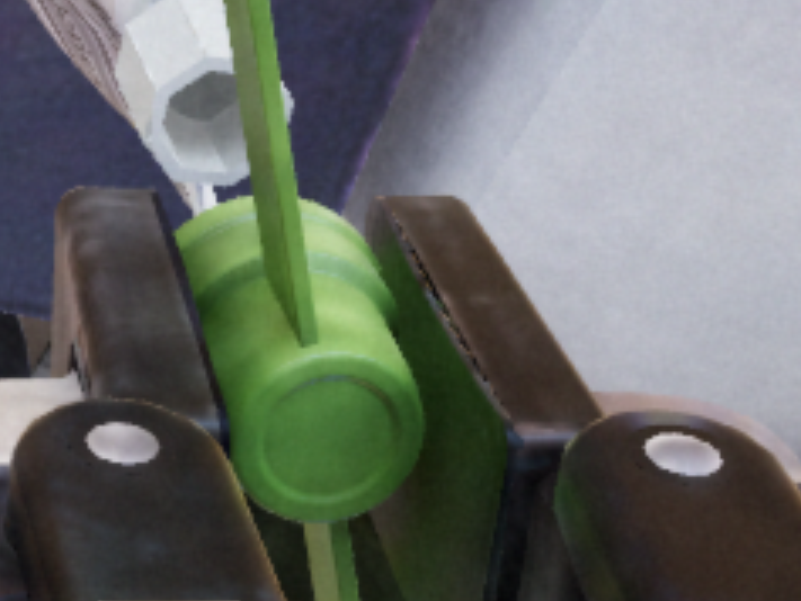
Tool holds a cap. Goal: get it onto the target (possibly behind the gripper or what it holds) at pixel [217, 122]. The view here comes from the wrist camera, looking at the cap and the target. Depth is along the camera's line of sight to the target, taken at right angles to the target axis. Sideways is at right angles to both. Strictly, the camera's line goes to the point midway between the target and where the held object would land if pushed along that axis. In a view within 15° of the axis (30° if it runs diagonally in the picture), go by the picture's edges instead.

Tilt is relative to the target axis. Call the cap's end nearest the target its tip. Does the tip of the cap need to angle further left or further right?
Further right
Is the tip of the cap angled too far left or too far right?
Too far left
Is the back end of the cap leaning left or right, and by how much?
Right, 3°
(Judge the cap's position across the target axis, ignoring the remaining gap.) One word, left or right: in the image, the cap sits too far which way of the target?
left
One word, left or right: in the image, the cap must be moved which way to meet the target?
right
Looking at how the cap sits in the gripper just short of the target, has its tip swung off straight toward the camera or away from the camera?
Its tip has swung 7° away from the camera.
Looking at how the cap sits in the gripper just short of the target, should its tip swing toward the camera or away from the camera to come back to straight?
Its tip should swing 7° toward the camera.
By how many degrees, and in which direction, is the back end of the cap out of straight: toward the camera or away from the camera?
7°, toward the camera
